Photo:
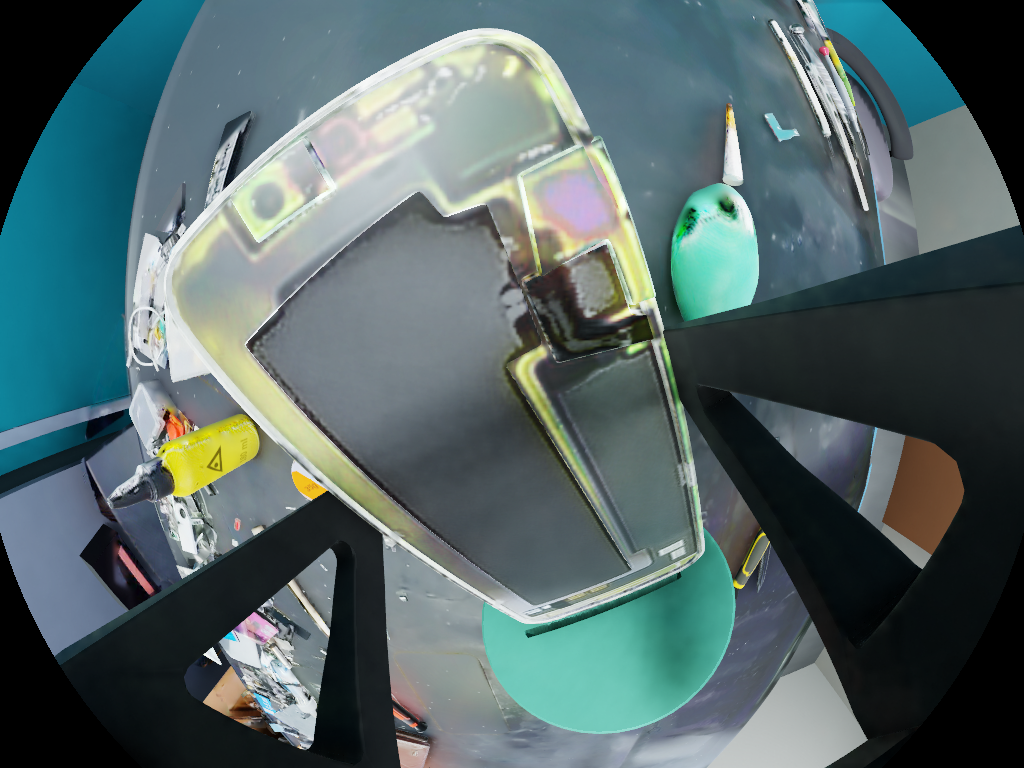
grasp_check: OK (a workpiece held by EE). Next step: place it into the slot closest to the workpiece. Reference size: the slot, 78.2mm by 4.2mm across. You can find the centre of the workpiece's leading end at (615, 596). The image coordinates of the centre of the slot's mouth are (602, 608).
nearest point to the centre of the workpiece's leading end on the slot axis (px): (593, 599)
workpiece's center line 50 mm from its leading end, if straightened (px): (593, 567)
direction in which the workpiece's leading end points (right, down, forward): [0.43, 0.73, 0.54]
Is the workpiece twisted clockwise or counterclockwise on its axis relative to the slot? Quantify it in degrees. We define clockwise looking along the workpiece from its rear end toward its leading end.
clockwise, 2.3 degrees
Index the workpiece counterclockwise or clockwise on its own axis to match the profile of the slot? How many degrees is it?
counterclockwise, 2.3 degrees
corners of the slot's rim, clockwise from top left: (523, 630), (678, 569), (682, 577), (525, 638)
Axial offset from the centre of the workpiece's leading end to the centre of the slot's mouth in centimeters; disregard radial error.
Unclear from nearly end-on: roughly 1.30 to 3.20 cm. A look from the side would settle it.
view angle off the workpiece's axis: 21.0 degrees
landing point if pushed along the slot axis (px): (621, 605)
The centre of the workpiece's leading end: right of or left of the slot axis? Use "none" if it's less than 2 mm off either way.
right
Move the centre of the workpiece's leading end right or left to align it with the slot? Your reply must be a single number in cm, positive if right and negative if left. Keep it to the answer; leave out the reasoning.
-0.90
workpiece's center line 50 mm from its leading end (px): (578, 549)
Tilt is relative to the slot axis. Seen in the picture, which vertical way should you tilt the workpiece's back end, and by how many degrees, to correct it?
Down, 7.4°
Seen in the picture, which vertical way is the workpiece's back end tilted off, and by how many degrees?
Up, 7.4°
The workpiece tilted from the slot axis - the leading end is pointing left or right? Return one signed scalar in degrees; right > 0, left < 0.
+4.4
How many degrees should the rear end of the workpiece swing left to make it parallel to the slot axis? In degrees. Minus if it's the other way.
-4.4
